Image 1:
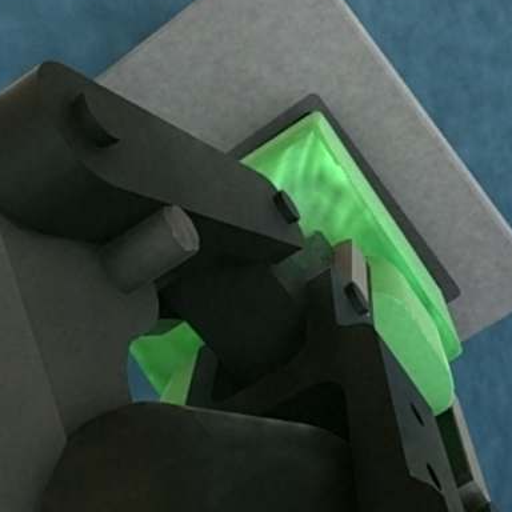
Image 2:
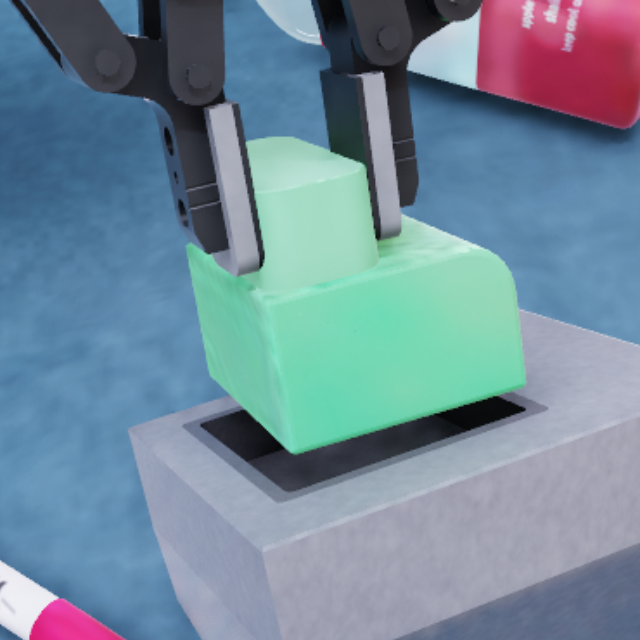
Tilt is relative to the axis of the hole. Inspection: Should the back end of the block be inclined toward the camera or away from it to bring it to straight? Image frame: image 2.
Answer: The back end should be inclined 3° away from the camera.
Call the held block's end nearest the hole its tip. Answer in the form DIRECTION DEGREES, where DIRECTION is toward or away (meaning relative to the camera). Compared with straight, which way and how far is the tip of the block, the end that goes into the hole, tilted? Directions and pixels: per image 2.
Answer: away 3
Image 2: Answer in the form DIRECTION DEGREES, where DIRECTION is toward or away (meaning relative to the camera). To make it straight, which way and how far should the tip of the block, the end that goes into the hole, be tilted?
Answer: toward 3
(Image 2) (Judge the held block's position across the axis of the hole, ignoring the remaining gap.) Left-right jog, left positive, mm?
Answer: 3.3 mm
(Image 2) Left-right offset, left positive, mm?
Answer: -3.3 mm
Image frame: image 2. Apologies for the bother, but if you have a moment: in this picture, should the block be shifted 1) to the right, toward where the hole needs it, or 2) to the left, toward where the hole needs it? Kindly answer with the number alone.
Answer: 2
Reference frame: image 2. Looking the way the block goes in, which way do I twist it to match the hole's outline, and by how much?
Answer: Counterclockwise, 2°
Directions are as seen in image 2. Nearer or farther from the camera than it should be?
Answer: nearer
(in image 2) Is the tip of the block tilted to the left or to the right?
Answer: The tip is tilted to the left.
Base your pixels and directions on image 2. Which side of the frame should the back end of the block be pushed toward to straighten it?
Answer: Left
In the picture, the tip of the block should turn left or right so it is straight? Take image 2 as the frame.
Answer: right
